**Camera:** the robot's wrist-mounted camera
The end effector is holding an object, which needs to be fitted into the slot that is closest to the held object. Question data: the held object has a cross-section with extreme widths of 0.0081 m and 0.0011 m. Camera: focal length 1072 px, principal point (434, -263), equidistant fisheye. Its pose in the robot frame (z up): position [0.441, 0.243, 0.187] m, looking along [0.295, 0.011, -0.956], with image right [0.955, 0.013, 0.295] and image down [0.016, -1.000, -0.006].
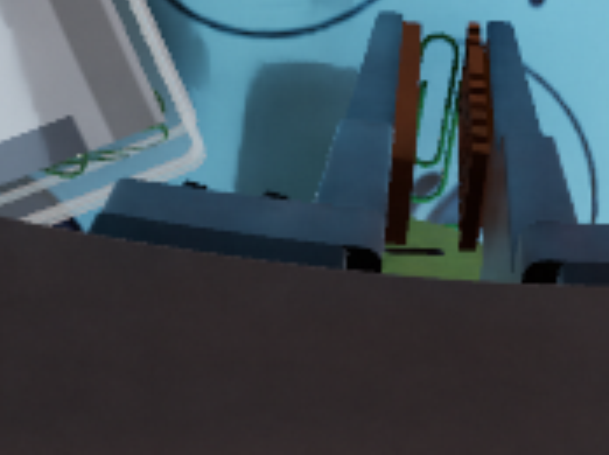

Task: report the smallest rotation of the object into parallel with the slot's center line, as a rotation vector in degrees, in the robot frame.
[-2, 0, -1]
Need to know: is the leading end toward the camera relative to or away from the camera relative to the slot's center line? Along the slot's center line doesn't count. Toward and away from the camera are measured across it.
toward
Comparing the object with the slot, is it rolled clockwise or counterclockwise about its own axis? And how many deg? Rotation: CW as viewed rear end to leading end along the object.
Hard to tell from this view: somewhere between 37 degrees clockwise and 4 degrees clockwise. A closer look or another angle would help.
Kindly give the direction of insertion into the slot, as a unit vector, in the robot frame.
[-0.16, -0.99, 0.00]
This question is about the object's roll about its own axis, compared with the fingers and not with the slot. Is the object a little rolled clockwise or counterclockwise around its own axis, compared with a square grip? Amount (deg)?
Hard to tell from this view: probably between 14 degrees clockwise and 19 degrees counterclockwise. I'd look again from closer, or from another side.
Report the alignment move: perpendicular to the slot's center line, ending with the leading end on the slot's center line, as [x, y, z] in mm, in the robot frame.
[1.8, -0.3, -2.6]
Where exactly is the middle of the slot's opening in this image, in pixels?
(413, 251)
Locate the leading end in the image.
(417, 203)
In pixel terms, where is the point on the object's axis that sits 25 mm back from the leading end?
(442, 59)
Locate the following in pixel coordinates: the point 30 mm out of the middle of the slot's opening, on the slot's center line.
(443, 84)
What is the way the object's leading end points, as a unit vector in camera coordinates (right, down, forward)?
[-0.16, 0.99, -0.01]
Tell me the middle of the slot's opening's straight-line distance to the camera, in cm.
18.4 cm
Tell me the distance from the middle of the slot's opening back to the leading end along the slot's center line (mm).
10 mm
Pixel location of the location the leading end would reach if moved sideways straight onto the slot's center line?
(423, 197)
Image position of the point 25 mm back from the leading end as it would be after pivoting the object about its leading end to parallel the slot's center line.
(443, 58)
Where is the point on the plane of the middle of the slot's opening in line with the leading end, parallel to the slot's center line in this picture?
(407, 257)
